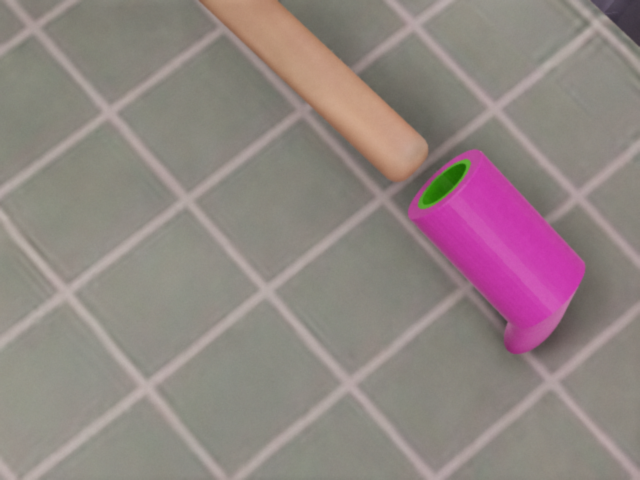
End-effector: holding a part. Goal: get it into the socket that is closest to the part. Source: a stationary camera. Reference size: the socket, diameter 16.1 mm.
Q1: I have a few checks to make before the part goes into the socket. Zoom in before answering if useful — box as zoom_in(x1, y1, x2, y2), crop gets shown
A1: zoom_in(280, 0, 520, 240)
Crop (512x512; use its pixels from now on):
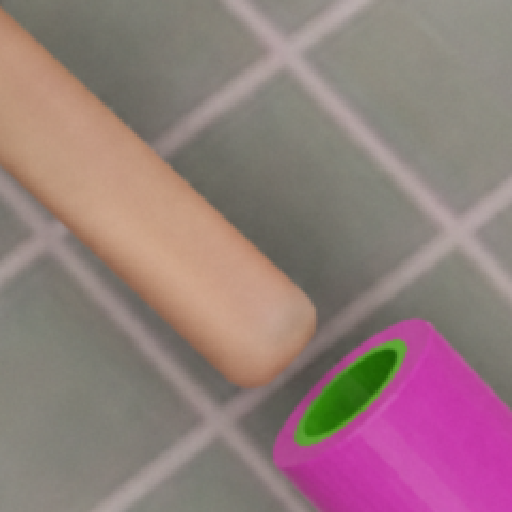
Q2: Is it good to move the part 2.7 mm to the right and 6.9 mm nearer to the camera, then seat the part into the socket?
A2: No. Tilt the part's tail end 3° to the right and 9° nearer to the camera, pivoting on its leading end. Then make that move, and guide it straight in.
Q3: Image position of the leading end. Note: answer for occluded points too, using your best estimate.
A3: (289, 358)
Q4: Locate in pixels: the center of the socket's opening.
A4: (350, 392)
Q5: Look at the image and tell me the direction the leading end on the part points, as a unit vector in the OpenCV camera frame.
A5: [0.73, 0.68, 0.11]
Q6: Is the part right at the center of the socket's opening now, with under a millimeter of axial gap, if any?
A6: No
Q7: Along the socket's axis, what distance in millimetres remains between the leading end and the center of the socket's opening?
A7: 7.1 mm
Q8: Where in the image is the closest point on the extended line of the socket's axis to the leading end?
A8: (314, 355)
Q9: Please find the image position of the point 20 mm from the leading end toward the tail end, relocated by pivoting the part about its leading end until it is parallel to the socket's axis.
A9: (189, 252)
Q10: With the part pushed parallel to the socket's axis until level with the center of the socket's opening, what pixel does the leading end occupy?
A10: (324, 395)
